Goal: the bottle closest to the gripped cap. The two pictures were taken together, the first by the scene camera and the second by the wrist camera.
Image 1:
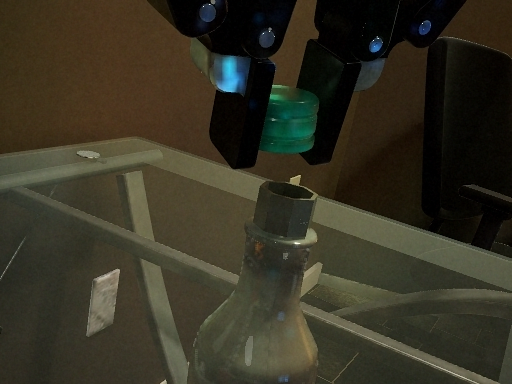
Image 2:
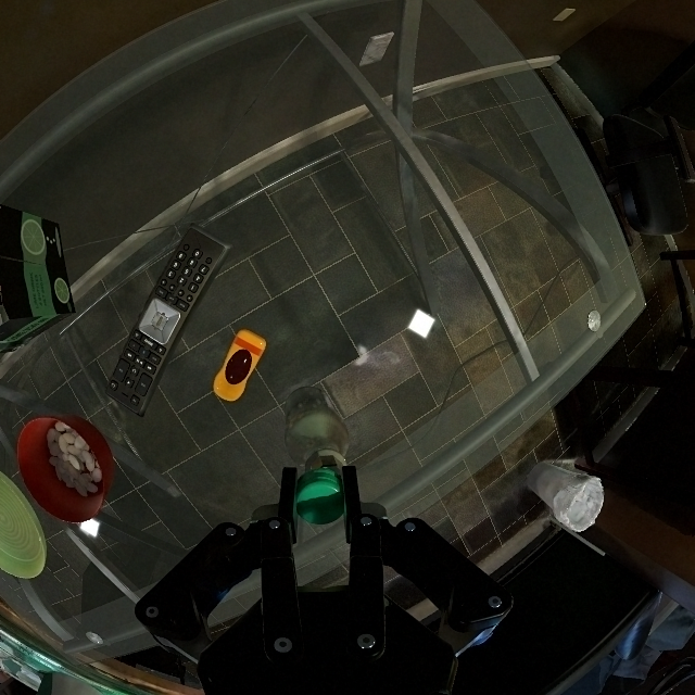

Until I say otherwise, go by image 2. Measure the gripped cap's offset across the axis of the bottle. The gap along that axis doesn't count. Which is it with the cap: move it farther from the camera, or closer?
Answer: Move it farther from the camera, 4.8 mm.

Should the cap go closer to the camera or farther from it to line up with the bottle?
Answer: Farther

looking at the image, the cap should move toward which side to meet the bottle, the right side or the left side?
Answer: the right side

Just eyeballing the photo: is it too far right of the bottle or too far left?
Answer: It's too far left.

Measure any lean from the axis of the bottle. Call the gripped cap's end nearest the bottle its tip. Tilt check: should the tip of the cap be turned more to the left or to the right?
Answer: left

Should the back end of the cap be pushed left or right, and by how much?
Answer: Right, 6°
